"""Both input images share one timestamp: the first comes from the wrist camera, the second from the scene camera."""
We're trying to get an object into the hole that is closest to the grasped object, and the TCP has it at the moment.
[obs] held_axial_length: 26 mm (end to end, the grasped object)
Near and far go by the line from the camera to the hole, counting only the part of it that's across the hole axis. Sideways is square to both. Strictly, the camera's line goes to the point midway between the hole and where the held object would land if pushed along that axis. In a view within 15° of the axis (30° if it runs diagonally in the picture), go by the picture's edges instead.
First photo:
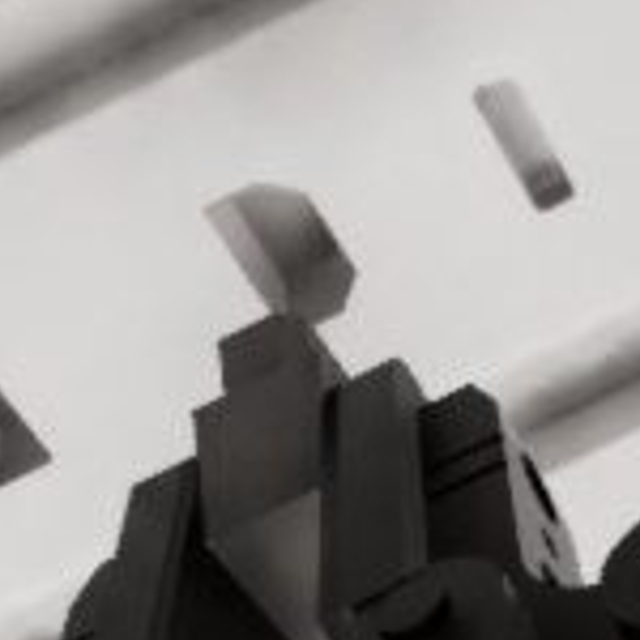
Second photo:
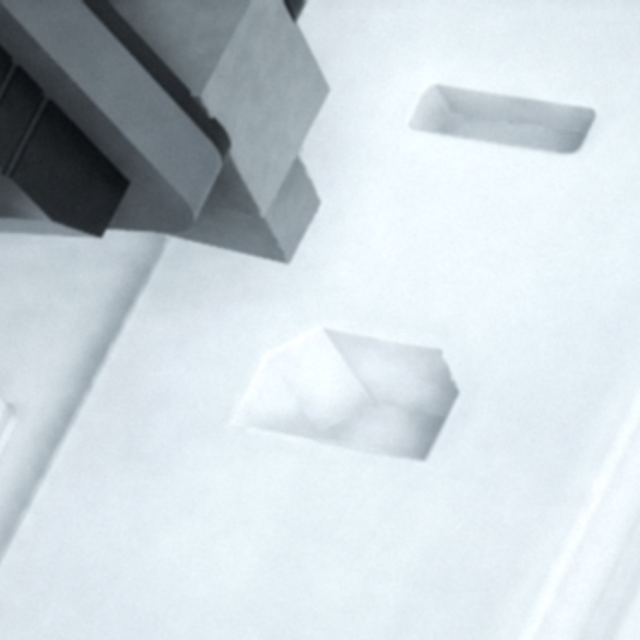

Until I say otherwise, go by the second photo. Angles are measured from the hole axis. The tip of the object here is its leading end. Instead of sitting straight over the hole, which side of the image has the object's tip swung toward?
Left

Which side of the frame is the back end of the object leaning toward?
Right

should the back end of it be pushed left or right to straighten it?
left

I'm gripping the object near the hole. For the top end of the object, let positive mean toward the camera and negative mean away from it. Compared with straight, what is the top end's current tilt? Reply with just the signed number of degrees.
5.2

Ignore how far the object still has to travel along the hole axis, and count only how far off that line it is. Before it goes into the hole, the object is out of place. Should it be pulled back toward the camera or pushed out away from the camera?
Pulled back
